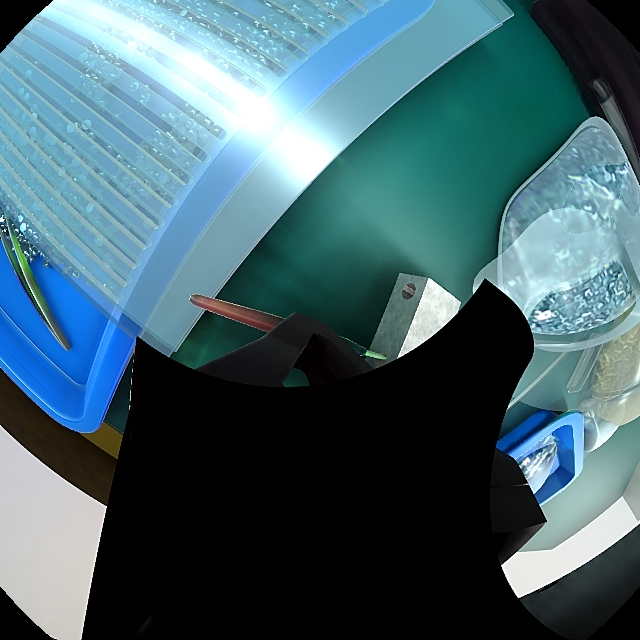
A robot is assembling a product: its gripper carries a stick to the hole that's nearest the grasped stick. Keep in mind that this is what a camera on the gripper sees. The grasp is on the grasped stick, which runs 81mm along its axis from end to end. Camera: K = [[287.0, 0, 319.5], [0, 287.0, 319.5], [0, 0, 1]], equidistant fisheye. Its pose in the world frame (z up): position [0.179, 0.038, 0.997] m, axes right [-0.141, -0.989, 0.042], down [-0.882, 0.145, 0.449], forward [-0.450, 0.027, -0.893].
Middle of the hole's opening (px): (380, 361)
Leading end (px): (385, 358)
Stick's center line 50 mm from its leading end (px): (281, 326)
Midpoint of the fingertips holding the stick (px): (305, 328)
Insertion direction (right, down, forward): [0.79, 0.29, 0.54]
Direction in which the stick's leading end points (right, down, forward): [0.81, 0.28, 0.51]
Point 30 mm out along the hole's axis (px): (328, 344)
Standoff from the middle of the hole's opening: 2 mm
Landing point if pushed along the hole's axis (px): (389, 359)
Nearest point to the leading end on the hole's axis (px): (376, 359)
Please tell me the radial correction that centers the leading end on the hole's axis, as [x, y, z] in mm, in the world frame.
[-2.4, 3.4, -3.1]
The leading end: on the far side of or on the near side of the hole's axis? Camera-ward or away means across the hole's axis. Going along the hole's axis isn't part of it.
Near side
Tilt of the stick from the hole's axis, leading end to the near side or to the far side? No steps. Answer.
Near side
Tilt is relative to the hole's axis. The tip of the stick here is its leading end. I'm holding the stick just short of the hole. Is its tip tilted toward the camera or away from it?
Toward the camera.
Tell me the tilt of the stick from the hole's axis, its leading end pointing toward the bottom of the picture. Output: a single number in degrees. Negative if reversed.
-1
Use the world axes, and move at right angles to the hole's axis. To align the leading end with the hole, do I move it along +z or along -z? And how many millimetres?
-z, 3 mm
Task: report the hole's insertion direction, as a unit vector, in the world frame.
[-0.62, -0.72, -0.32]
